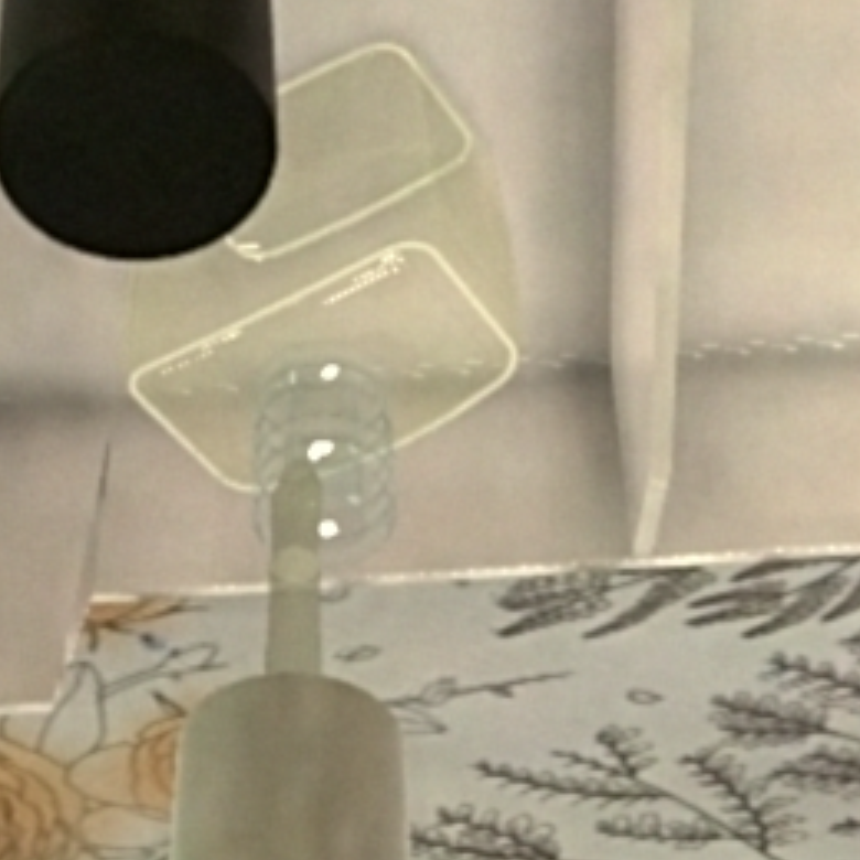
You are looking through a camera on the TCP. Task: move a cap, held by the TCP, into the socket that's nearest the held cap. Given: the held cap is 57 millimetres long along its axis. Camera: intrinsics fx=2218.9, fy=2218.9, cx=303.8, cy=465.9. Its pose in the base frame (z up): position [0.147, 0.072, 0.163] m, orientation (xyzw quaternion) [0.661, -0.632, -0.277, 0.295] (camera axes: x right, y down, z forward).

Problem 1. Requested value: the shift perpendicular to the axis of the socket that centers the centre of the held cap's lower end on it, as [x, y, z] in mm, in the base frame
[-7.1, -2.5, 0.0]
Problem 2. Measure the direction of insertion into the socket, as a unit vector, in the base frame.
[0.00, 0.00, -1.00]
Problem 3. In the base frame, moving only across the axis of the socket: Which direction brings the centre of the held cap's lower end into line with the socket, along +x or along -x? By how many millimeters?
7.1 mm -x
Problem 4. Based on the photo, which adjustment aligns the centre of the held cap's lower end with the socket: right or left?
right
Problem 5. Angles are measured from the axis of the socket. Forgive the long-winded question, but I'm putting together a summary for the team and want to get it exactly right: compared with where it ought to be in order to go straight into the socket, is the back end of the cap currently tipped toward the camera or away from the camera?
Toward
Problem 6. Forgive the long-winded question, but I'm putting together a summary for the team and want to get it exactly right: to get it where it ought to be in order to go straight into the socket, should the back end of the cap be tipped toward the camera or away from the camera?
Away
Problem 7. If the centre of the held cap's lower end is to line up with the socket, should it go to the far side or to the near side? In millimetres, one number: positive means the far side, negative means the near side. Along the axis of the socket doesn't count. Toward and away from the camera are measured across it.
7.3
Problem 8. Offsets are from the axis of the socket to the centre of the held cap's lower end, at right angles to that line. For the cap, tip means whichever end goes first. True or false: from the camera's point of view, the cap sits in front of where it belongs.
True
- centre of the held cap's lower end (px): [296, 470]
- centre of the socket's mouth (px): [324, 527]
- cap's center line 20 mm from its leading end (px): [293, 667]
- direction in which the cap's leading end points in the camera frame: [0.01, -0.69, 0.73]
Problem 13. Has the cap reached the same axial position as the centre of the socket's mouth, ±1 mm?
yes
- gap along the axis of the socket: 0.5 mm
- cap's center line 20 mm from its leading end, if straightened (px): [298, 681]
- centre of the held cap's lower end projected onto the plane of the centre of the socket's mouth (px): [296, 465]
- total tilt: 4°
